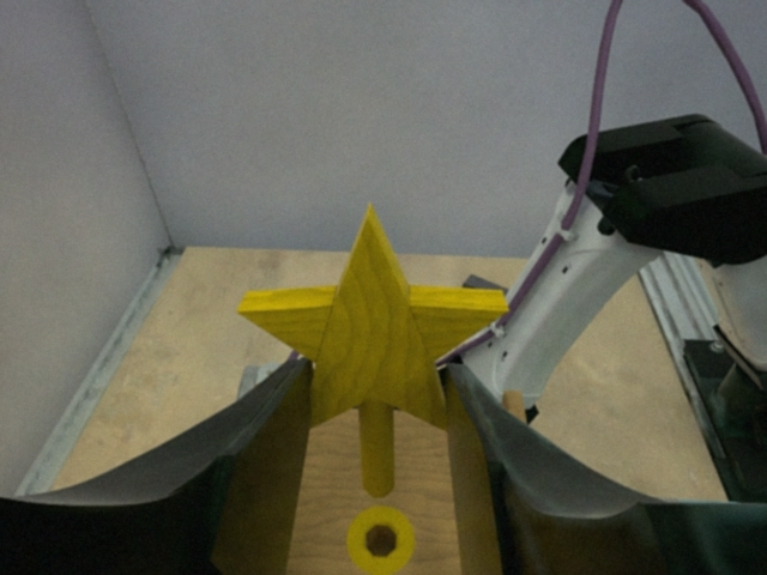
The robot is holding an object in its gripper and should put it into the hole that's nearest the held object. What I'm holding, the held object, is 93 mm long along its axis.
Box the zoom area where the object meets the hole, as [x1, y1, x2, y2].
[250, 355, 470, 575]
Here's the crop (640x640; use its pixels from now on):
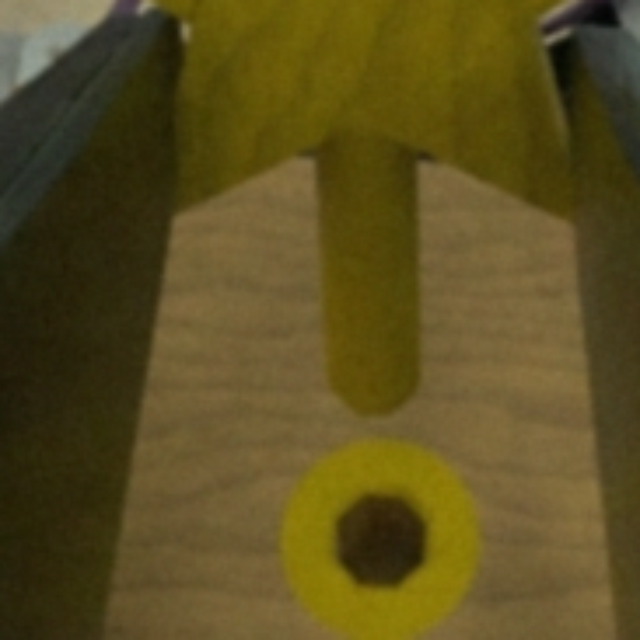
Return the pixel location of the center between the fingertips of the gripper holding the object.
[357, 0]
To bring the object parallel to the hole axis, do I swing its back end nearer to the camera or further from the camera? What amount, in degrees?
15° nearer
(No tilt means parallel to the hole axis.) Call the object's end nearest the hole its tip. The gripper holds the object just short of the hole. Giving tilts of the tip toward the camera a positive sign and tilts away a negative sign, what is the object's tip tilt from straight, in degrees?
+15°
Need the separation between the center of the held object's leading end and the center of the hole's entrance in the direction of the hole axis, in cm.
3.19
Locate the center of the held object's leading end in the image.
[375, 389]
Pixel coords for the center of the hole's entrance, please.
[380, 536]
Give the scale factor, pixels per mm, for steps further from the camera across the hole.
8.4
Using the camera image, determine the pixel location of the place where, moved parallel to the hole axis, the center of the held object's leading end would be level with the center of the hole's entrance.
[381, 513]
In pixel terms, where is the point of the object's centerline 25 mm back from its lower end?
[368, 213]
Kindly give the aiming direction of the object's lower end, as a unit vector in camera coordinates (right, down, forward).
[0.02, 0.89, 0.47]
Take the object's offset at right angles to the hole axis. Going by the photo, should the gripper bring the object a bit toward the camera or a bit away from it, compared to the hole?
A bit toward the camera, 2.7 mm.
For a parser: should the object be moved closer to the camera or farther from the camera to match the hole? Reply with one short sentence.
It should be moved closer to the camera.
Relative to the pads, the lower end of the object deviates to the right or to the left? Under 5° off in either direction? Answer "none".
none
